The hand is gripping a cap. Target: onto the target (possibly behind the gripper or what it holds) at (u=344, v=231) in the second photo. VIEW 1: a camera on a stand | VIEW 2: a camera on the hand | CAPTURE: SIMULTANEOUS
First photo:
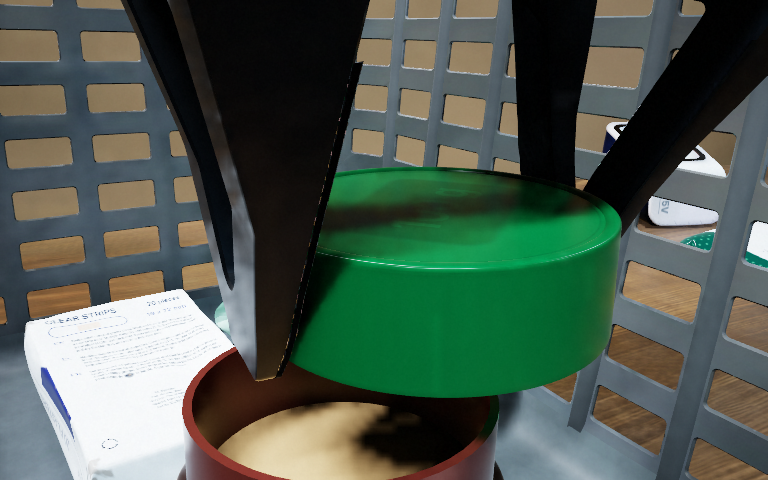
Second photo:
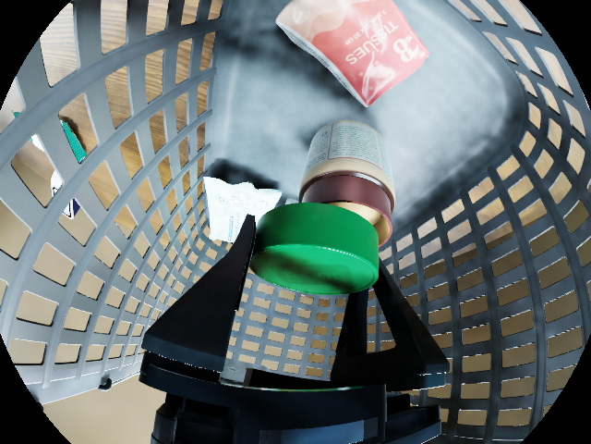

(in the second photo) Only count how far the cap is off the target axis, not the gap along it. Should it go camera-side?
No.
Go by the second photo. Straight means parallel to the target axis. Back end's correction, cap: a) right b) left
b
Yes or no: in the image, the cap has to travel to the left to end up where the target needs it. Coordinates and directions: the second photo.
No
